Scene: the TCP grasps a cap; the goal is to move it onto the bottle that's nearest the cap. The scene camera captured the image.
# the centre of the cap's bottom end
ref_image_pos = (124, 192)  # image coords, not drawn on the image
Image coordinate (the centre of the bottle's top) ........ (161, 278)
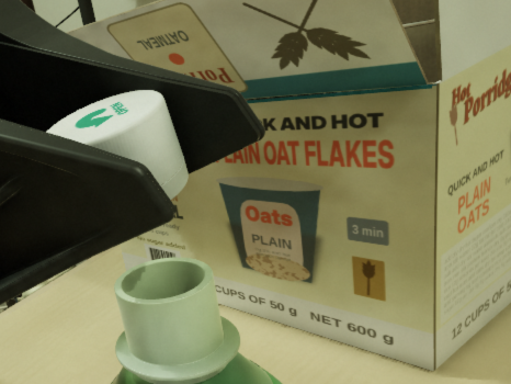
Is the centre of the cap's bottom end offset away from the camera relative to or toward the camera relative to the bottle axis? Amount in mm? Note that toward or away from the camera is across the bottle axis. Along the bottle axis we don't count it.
0 mm
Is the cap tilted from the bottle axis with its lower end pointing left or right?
right
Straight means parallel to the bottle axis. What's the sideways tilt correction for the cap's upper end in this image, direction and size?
Right, 5.3°
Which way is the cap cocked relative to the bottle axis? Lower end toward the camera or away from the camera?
away
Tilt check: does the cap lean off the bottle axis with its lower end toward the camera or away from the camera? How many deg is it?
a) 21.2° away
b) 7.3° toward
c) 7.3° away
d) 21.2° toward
c
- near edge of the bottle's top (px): (167, 301)
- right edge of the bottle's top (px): (212, 268)
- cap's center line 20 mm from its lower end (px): (98, 119)
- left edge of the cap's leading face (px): (65, 212)
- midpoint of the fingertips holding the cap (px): (208, 145)
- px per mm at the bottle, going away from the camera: 1.7
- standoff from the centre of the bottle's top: 25 mm
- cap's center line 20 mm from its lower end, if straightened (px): (106, 114)
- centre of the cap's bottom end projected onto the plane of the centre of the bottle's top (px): (143, 281)
